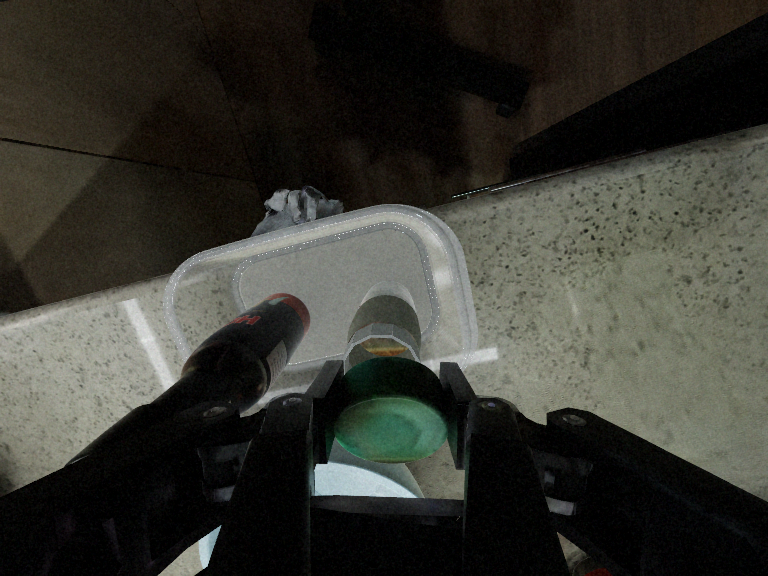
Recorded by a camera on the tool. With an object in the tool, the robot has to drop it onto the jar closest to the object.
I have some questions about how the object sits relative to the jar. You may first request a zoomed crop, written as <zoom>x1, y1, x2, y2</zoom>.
<zoom>310, 240, 520, 450</zoom>
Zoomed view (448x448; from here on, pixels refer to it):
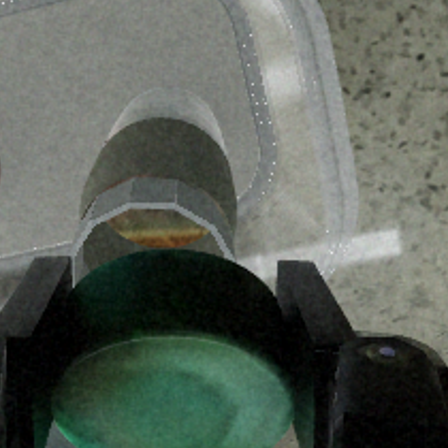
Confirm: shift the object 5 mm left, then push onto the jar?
No. Tilt the object's rear end 16° to the near side, pivoting on its leading end. Then make that move, and push it straight on.
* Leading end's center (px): (171, 326)
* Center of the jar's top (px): (150, 280)
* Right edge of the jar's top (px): (237, 286)
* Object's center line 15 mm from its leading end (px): (170, 400)
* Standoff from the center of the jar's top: 17 mm
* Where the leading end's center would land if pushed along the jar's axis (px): (172, 279)
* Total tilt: 16°
